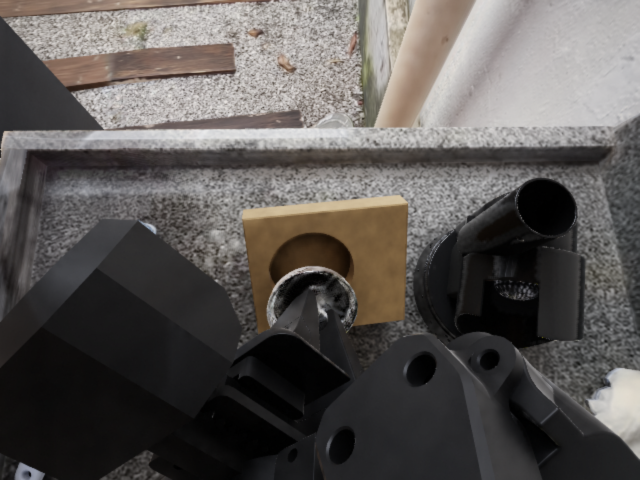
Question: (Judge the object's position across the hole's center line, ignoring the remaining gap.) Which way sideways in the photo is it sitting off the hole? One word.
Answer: left
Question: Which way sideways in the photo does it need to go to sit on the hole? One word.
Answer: right
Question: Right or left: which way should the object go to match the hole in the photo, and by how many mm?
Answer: Right, 3.8 mm
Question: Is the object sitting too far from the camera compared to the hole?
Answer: Yes
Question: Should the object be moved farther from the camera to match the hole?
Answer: No
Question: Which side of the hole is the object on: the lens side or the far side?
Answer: the far side
